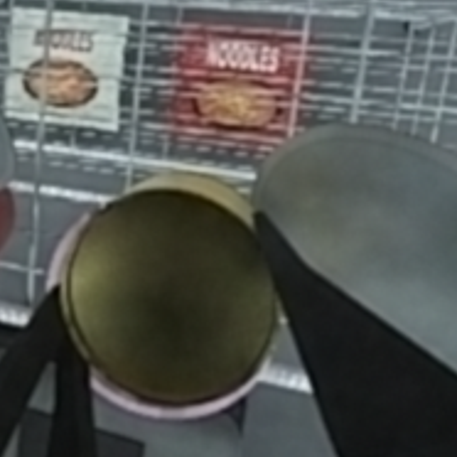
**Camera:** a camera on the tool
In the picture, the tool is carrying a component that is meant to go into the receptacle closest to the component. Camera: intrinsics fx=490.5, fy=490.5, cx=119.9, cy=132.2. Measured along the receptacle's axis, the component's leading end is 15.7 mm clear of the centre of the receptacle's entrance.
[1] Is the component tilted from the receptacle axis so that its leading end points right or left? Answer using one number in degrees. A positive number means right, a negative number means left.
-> 2
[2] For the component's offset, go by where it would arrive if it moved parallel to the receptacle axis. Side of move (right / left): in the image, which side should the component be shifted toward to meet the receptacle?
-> Left
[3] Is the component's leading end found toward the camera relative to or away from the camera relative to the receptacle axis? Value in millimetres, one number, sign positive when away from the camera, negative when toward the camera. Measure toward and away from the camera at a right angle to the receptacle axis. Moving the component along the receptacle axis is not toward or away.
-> -31
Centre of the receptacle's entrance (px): (156, 307)
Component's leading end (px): (183, 256)
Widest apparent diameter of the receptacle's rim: 220 px
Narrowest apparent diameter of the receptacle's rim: 195 px
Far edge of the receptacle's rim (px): (124, 397)
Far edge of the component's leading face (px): (155, 333)
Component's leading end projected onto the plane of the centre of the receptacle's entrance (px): (188, 242)
